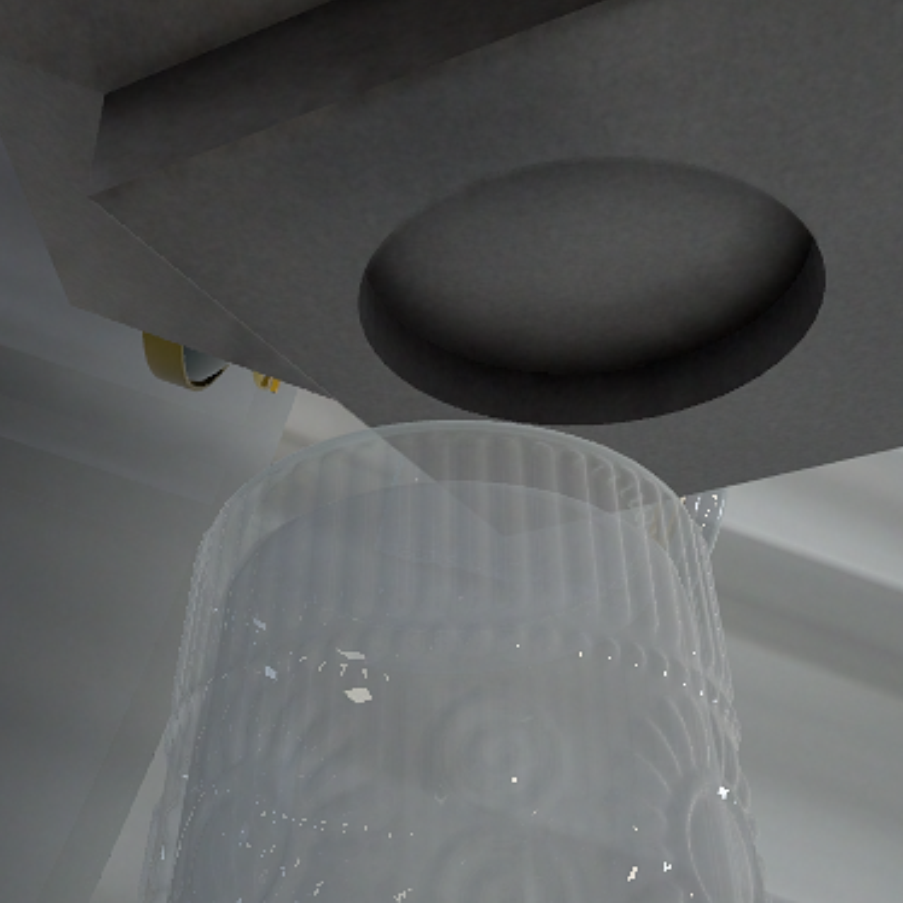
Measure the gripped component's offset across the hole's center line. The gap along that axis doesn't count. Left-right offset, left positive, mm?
22 mm

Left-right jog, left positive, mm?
-22 mm

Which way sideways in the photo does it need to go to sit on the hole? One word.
right

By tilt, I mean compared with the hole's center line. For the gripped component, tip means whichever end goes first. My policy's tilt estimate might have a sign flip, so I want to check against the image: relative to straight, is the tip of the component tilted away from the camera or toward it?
The tip is tilted away from the camera.

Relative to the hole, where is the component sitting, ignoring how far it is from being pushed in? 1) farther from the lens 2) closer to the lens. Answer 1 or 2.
1
